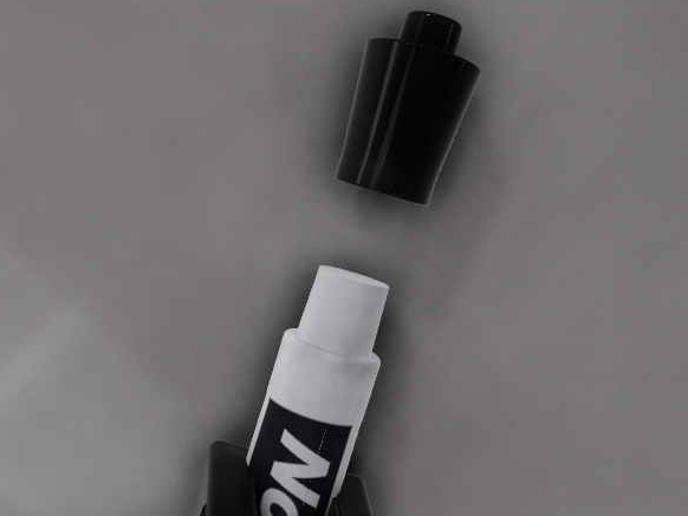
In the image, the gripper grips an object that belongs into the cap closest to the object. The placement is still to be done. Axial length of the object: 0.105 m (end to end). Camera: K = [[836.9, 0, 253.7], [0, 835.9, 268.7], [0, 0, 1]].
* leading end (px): [354, 276]
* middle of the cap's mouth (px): [380, 192]
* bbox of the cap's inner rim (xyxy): [341, 181, 420, 204]
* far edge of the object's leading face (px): [355, 272]
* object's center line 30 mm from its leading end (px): [302, 442]
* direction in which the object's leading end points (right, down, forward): [0.28, -0.95, -0.13]
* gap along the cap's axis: 14.5 mm
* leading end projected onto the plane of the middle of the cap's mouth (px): [380, 192]
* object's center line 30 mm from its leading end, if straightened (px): [302, 442]
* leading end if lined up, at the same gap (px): [353, 277]
